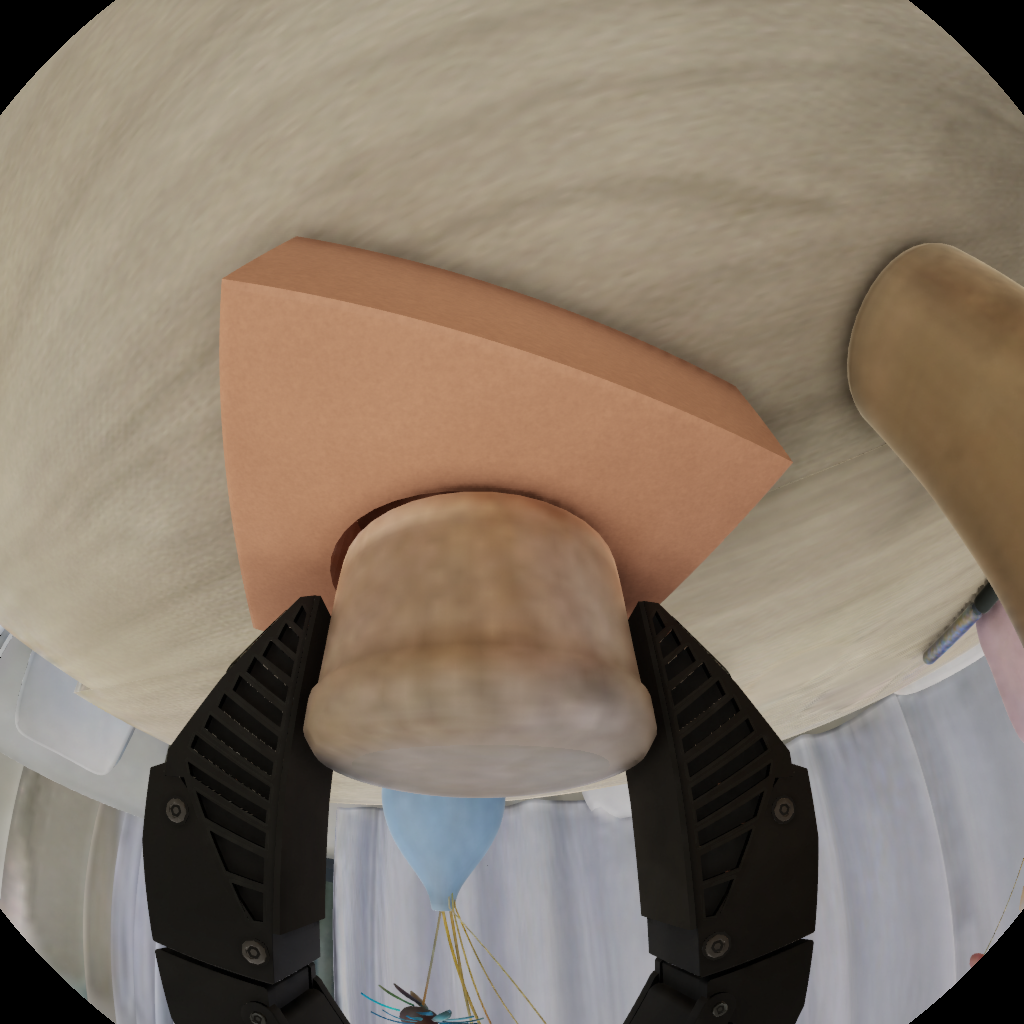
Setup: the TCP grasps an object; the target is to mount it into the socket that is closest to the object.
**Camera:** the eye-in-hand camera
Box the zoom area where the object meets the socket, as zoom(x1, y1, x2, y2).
zoom(300, 340, 820, 860)
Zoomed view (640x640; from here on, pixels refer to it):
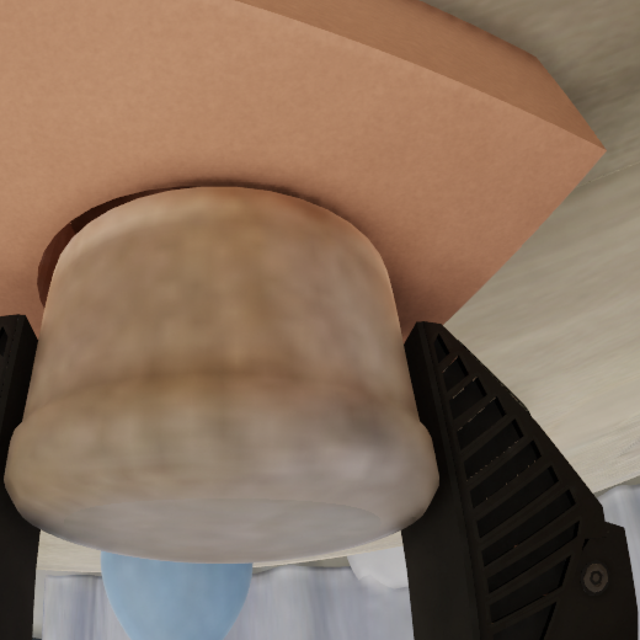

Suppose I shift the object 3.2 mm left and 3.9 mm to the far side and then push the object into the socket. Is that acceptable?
Yes. It's already straight, so go ahead.
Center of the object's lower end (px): [220, 309]
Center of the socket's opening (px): [204, 311]
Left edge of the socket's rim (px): [41, 303]
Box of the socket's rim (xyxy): [38, 187, 372, 386]
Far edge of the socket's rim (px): [204, 386]
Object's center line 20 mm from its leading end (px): [221, 403]
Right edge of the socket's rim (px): [368, 313]
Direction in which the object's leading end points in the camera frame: [-0.04, -0.70, 0.72]
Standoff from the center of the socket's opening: 2.1 mm
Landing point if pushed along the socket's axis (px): [220, 300]
